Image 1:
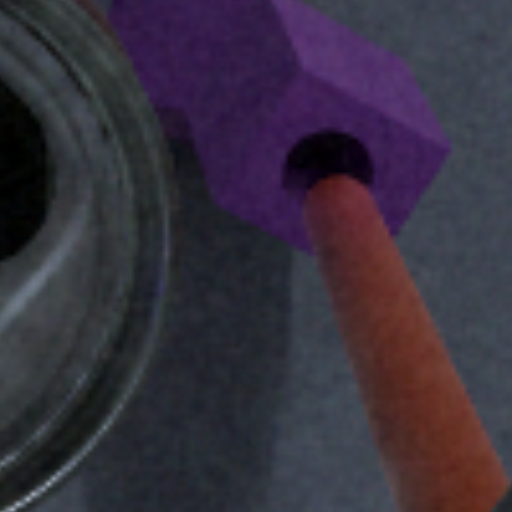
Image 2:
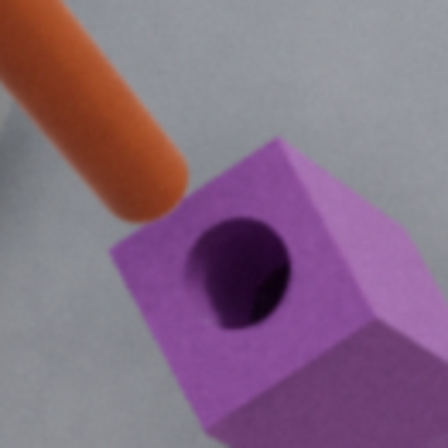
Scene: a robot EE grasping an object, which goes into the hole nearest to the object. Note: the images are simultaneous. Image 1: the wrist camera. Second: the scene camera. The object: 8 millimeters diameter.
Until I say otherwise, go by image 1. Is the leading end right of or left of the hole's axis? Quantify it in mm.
1 mm left

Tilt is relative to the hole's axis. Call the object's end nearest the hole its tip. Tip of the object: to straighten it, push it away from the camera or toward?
Toward

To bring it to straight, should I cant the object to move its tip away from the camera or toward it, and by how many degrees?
Tip toward the camera, 13°

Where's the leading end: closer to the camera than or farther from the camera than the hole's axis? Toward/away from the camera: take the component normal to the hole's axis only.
closer

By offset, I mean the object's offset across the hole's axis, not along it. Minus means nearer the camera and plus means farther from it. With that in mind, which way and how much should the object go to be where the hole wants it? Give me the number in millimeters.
+3 mm
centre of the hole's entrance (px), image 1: (327,173)
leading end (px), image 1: (338,211)
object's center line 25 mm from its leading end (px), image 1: (355,253)
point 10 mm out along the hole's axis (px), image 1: (341,205)
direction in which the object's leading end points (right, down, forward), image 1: [-0.19, -0.27, 0.95]
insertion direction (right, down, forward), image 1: [-0.26, -0.46, 0.85]
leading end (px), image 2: (147,184)
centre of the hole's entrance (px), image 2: (236,273)
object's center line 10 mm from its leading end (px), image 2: (98,124)
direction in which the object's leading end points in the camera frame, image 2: [0.21, 0.35, 0.91]
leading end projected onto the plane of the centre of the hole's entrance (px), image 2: (236,240)
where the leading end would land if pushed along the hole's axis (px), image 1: (314,152)

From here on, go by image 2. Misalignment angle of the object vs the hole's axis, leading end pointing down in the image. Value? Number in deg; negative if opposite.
13

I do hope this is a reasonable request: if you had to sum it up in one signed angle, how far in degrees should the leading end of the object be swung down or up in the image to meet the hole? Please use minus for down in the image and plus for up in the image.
+13°
